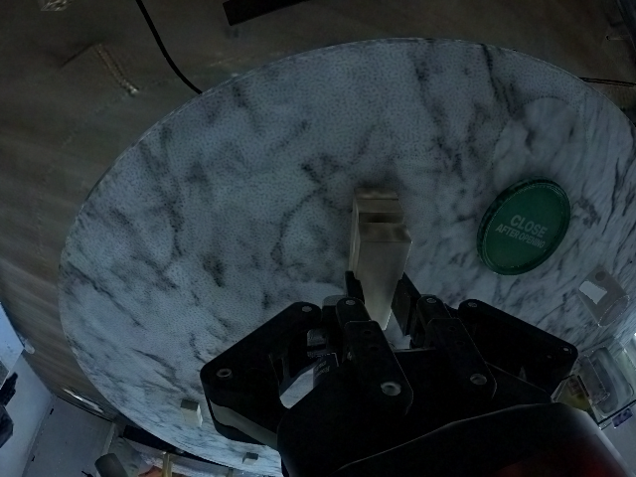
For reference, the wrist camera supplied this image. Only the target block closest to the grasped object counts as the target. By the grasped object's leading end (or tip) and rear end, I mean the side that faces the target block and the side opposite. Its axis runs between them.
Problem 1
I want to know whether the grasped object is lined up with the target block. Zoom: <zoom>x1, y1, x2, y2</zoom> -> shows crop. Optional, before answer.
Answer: <zoom>300, 170, 480, 350</zoom>
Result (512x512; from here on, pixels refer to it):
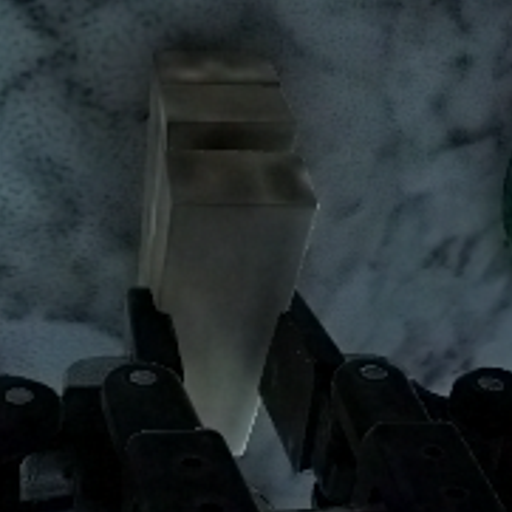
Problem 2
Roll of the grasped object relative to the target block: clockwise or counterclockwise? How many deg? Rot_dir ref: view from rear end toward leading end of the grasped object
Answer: Clockwise, 1°
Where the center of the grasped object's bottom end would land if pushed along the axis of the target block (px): [202, 281]
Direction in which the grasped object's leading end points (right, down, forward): [0.01, -0.64, 0.77]
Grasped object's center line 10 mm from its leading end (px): [212, 334]
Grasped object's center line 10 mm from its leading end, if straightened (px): [213, 331]
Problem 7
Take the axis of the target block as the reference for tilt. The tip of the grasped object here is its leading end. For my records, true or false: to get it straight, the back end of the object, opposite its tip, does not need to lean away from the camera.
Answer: True
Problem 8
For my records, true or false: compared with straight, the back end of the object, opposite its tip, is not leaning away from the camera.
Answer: False
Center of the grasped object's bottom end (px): [206, 297]
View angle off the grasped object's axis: 48°
